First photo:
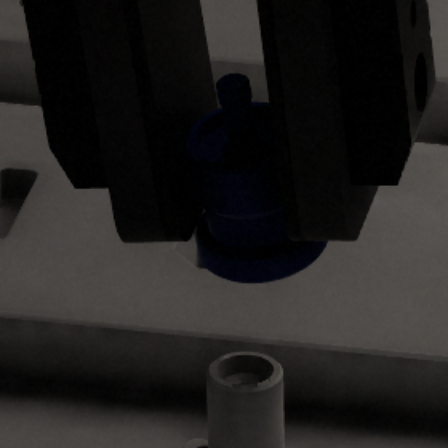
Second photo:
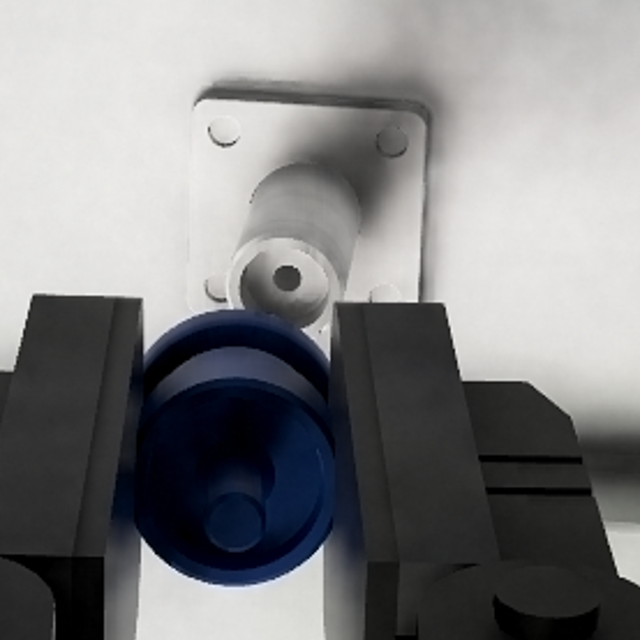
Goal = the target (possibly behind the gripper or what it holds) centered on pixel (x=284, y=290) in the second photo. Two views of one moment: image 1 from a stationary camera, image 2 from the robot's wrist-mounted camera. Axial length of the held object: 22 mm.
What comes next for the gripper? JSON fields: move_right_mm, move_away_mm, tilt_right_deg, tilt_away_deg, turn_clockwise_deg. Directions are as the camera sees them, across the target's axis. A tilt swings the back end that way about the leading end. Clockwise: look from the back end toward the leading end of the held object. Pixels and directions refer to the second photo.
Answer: {"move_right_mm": 0.9, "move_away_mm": -3.5, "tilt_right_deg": -5, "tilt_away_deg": 9, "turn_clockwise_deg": 0}
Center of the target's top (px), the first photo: (244, 369)
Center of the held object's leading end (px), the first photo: (264, 246)
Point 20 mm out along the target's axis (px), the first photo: (242, 208)
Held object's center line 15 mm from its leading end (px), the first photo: (242, 132)
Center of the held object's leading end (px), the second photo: (234, 412)
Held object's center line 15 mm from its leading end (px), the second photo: (235, 486)
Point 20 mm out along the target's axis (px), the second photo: (250, 408)
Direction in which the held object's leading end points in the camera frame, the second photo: [-0.02, -0.19, 0.98]
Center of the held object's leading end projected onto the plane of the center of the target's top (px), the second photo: (258, 331)
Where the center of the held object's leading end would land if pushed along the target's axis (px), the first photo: (266, 356)

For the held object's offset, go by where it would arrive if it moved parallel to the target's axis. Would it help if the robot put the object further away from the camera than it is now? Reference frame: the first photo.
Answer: No

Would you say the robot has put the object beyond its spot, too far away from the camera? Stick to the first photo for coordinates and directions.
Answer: Yes

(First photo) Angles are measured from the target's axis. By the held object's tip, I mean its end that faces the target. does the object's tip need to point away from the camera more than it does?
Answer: no

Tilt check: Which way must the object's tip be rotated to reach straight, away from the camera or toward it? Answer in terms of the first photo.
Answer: The tip must be rotated 6° toward the camera.
